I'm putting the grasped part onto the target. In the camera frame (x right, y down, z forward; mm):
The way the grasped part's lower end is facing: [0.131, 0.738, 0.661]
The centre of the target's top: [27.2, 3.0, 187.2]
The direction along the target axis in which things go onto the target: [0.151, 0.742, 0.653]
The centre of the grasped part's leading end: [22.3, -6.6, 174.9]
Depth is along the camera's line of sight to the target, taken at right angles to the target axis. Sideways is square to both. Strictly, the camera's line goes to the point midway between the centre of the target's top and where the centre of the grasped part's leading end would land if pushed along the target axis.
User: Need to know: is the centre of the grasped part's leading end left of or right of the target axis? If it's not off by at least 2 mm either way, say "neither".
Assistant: left
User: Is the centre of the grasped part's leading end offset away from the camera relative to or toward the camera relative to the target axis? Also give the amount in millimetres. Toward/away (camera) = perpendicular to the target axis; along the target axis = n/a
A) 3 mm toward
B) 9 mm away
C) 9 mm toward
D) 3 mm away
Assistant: A
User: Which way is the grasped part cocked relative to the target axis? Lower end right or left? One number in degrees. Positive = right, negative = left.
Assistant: -1
